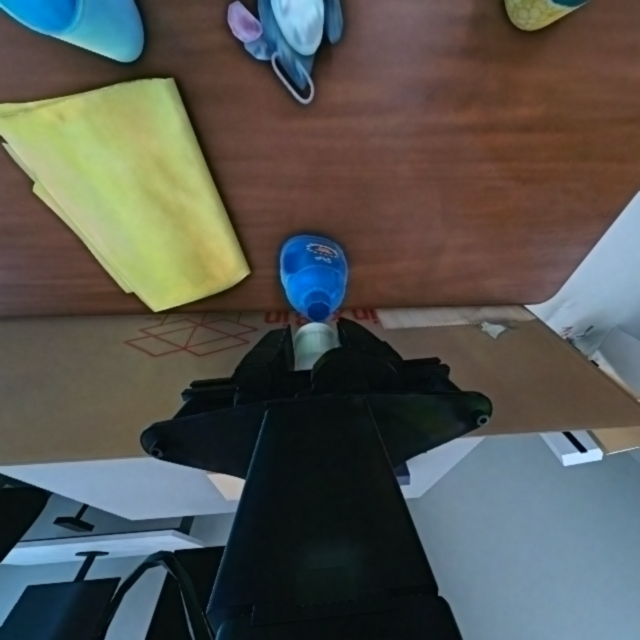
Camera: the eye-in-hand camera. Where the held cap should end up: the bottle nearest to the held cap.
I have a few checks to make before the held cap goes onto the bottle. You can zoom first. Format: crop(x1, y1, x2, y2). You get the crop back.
crop(270, 260, 380, 370)
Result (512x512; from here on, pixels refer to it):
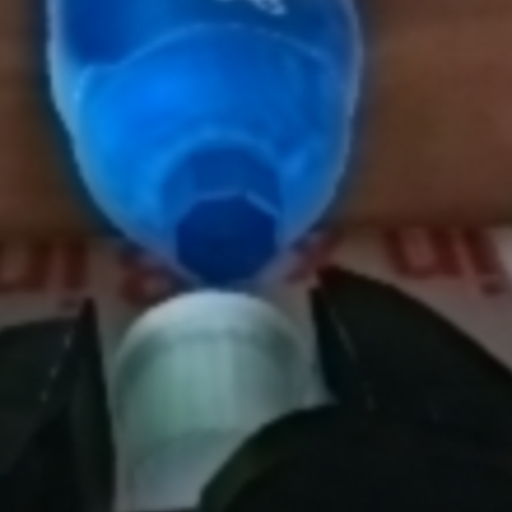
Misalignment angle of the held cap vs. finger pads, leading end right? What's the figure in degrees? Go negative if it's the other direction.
0
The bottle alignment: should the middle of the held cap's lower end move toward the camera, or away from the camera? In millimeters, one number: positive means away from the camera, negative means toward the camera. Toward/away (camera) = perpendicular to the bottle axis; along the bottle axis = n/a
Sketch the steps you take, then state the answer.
Leading end at (211, 369), bottle at (225, 240)
Gap along the axis ≈ 31.7 mm
Pushed straight on, it lands at (203, 232)
Its miss has a component of 9.6 px toward the camera
Scale that way ≈ 5.13 px/mm
Offset = 9.6 / 5.13 = 1.9 mm
Answer: +1.9
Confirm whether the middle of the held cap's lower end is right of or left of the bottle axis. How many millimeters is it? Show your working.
Leading end at (211, 369), bottle at (225, 240)
Gap along the axis ≈ 31.7 mm
Pushed straight on, it lands at (203, 232)
Its miss has a component of 22.0 px left
Scale that way ≈ 6.27 px/mm
Offset = 22.0 / 6.27 = 3.5 mm
Answer: 3.5 mm left
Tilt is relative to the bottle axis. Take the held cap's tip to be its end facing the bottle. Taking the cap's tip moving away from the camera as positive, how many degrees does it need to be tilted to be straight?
-5°
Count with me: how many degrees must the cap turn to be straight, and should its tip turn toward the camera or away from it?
5 degrees, toward the camera.
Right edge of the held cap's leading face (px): (308, 361)
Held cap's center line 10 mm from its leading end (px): (215, 418)
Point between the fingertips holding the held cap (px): (211, 379)
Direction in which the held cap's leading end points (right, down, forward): [-0.06, -0.53, 0.84]
